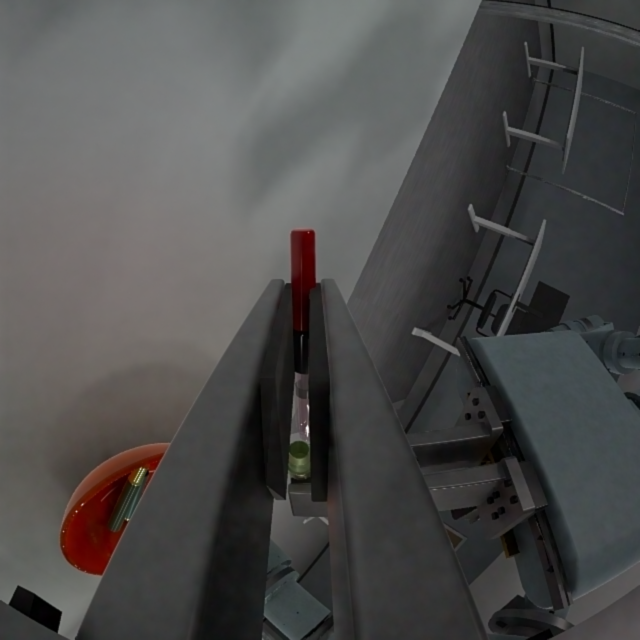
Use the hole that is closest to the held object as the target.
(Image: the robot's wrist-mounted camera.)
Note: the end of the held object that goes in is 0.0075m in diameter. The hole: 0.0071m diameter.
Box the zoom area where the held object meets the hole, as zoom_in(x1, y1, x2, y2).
zoom_in(270, 360, 380, 470)
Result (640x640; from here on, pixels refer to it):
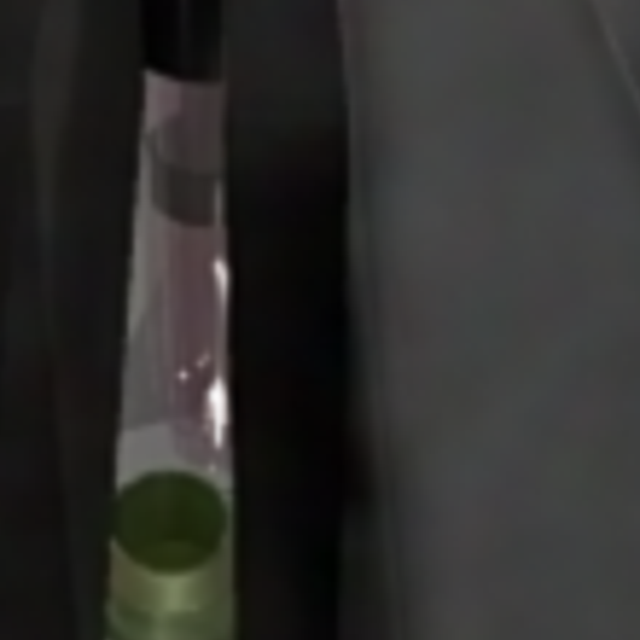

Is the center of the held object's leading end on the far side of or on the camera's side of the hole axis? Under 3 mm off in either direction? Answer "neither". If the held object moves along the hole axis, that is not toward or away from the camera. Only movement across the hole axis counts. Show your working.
Leading end at [215, 438], hole at [168, 520]
Gap along the axis ≈ 3.3 mm
Pushed straight in, it lands at [216, 466]
Its miss has a component of 51.6 px away from the camera
Scale that way ≈ 13.5 px/mm
Offset = 51.6 / 13.5 = 3.8 mm
So: Far side

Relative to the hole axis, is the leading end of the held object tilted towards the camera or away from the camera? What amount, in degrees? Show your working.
If it were straight, the held object would be seen about 33° from end-on
It's seen about 44° from end-on
Its back end leans 44 - 33 = 11° away from the camera, so its leading end points towards the camera
So: 11 deg towards

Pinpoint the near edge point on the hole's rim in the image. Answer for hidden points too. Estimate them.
[170, 571]

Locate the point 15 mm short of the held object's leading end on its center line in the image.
[210, 254]

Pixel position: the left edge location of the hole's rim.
[109, 522]

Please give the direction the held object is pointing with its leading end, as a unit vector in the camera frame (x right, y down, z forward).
[0.00, 0.90, 0.43]

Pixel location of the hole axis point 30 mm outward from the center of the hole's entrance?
[146, 216]

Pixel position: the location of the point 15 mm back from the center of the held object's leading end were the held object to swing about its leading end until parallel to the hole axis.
[211, 293]
